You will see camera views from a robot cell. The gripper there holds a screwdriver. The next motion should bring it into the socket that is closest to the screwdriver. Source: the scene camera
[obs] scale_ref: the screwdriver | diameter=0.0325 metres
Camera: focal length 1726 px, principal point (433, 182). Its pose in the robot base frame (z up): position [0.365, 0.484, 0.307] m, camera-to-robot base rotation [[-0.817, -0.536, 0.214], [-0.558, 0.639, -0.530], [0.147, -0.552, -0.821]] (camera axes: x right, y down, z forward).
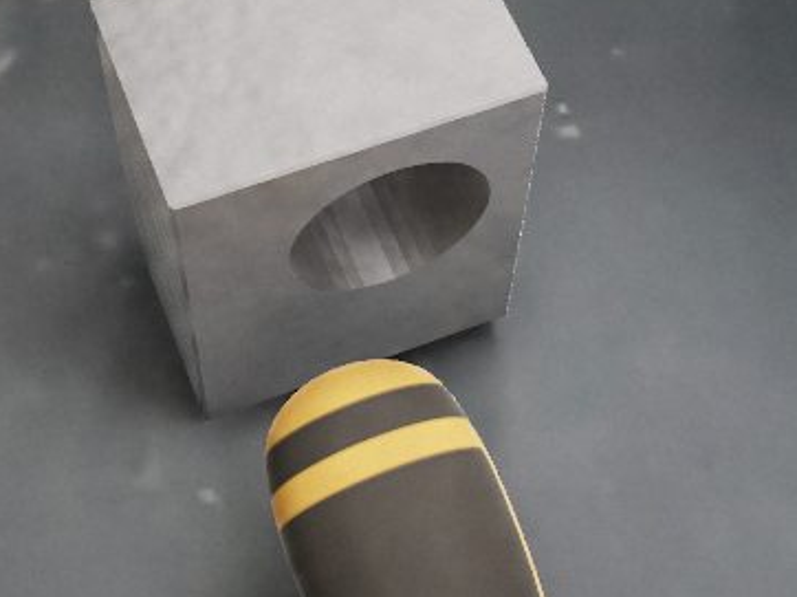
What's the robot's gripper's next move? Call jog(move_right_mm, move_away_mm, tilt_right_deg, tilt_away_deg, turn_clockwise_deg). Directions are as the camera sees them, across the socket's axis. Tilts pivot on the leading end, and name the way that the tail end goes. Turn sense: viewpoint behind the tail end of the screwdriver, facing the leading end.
jog(16.3, 5.1, 2, -9, 0)
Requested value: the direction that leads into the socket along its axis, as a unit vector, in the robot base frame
[0.84, -0.54, 0.00]
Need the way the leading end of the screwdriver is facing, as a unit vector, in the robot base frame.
[0.84, -0.52, 0.16]
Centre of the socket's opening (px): (390, 228)
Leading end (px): (336, 373)
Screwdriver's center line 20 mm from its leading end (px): (385, 500)
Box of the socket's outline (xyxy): [288, 162, 490, 290]
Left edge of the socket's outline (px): (289, 273)
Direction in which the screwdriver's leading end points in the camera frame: [-0.37, -0.87, 0.33]
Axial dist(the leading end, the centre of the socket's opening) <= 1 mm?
No
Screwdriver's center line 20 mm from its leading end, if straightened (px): (386, 493)
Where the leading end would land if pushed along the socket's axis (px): (287, 257)
